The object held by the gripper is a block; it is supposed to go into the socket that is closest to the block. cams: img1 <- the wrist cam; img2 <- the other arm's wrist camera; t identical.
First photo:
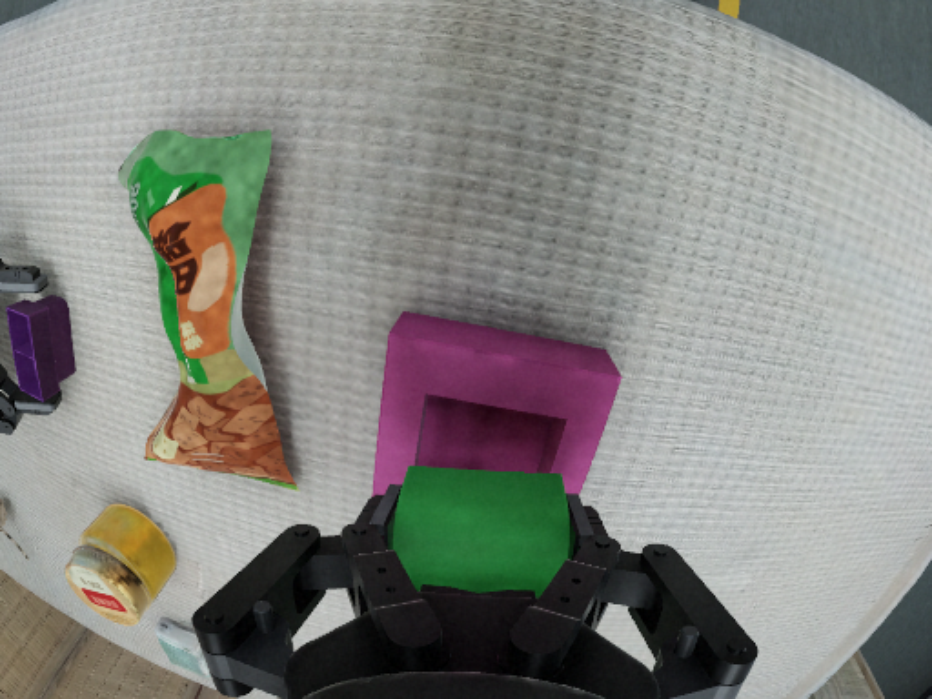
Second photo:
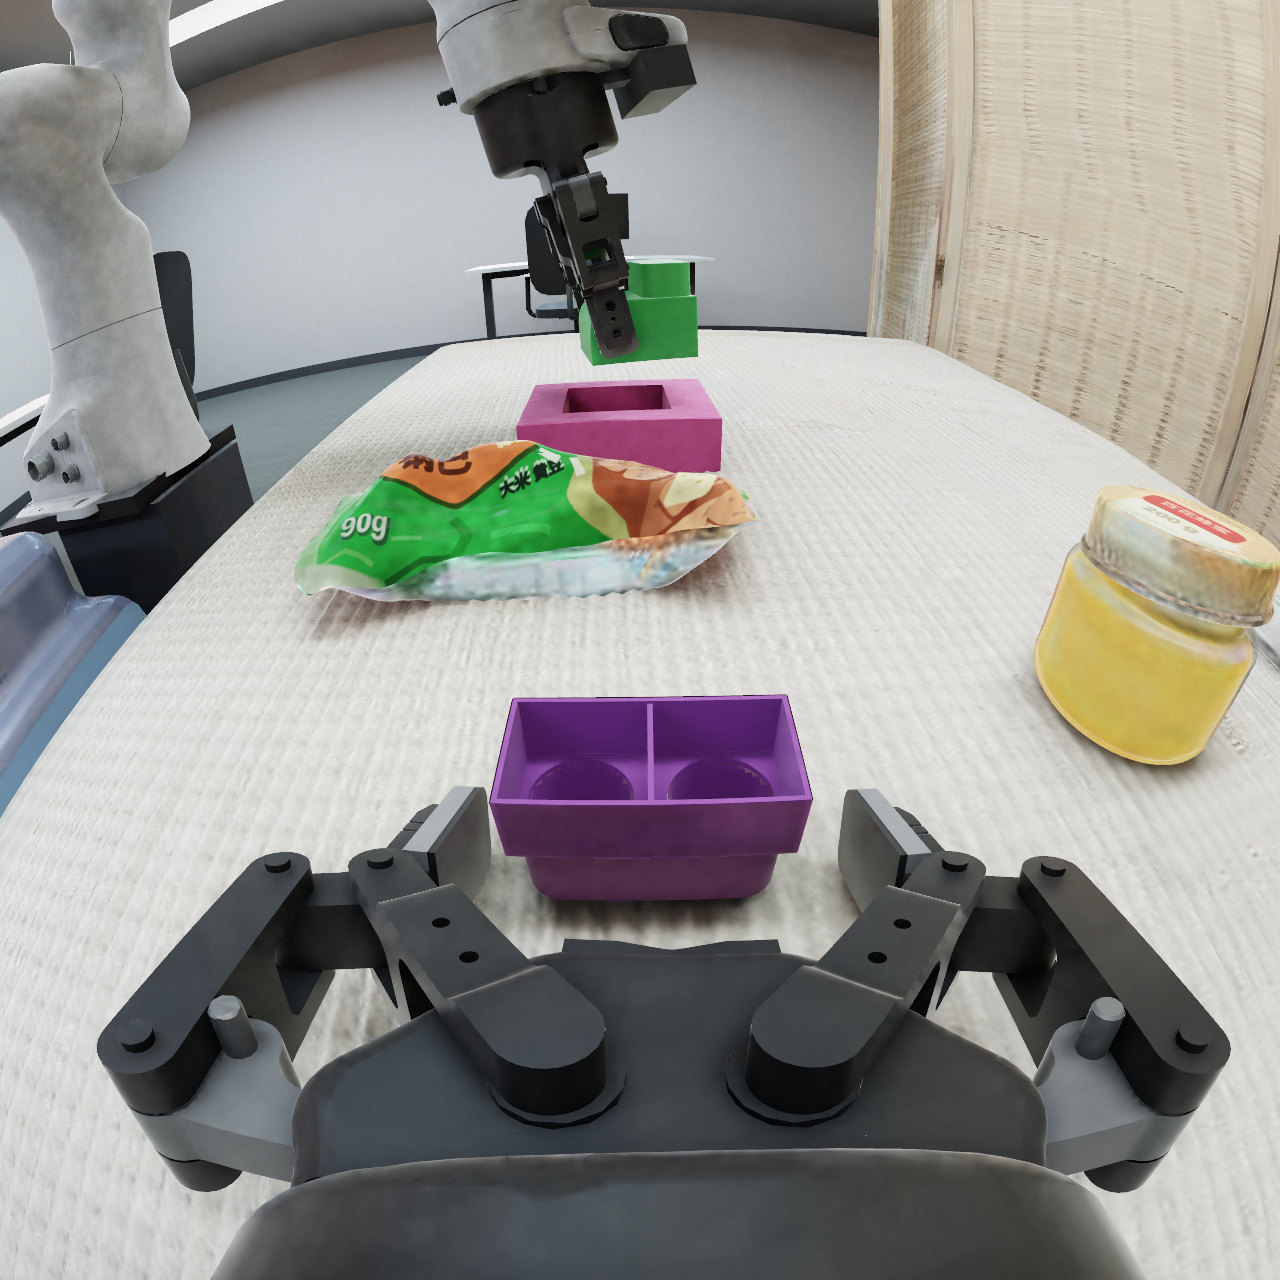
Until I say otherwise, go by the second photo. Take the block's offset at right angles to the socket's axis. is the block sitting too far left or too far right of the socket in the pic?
too far right
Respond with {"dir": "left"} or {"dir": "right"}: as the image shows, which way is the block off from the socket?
{"dir": "right"}
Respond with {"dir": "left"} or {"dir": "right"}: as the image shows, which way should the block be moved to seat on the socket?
{"dir": "left"}
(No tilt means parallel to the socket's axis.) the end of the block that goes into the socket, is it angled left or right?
right
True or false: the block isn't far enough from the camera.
False
